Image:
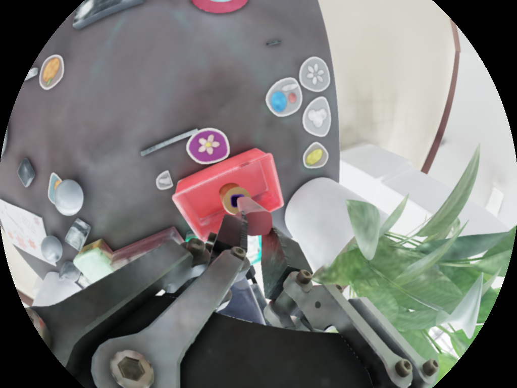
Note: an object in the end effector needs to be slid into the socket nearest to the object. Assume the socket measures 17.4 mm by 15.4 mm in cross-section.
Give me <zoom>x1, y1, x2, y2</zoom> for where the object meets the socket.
<zoom>190, 140, 290, 240</zoom>
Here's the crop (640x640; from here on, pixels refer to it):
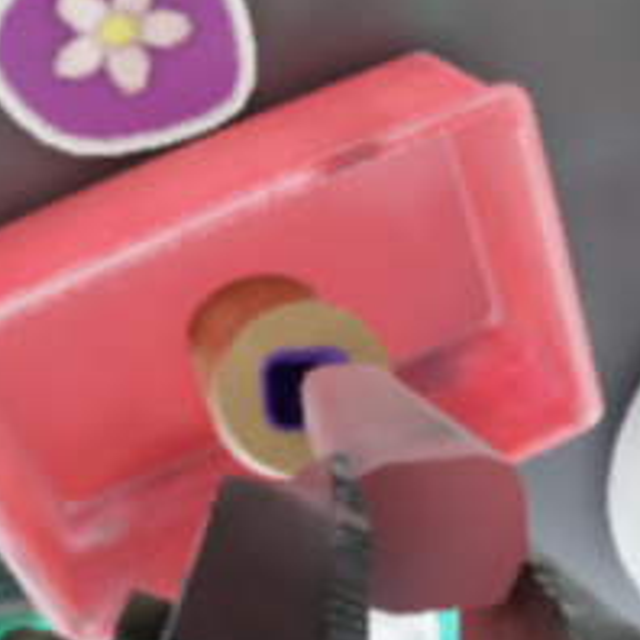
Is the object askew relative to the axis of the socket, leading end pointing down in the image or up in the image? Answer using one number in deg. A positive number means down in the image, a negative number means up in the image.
-10
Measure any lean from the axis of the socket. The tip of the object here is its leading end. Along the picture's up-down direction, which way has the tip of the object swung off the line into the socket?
Upward
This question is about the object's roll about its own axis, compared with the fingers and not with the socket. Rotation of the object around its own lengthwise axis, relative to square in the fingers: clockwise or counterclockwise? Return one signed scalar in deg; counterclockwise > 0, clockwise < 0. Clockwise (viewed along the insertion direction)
28
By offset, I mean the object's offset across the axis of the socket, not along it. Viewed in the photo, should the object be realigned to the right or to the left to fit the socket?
Left
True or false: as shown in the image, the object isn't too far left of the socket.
True
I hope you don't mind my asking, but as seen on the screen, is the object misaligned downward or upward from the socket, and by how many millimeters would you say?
Downward, 3.7 mm
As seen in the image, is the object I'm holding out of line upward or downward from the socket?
downward
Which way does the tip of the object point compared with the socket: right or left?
Right
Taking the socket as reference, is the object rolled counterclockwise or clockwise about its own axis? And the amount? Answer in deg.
1° counterclockwise
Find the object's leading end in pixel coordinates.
(344, 400)
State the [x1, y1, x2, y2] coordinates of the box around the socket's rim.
[266, 352, 348, 426]
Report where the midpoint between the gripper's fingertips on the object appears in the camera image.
(406, 506)
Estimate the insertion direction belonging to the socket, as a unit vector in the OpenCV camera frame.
[-0.27, 0.11, 0.96]
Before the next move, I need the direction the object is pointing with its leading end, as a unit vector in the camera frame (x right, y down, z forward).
[-0.15, -0.05, 0.99]
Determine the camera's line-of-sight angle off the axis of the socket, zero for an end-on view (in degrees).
10
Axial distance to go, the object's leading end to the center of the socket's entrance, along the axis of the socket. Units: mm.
Hard to tell when looking along the axis: roughly 13 to 38 mm. A side view would settle it.
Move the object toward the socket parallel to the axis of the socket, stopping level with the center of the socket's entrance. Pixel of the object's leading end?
(326, 406)
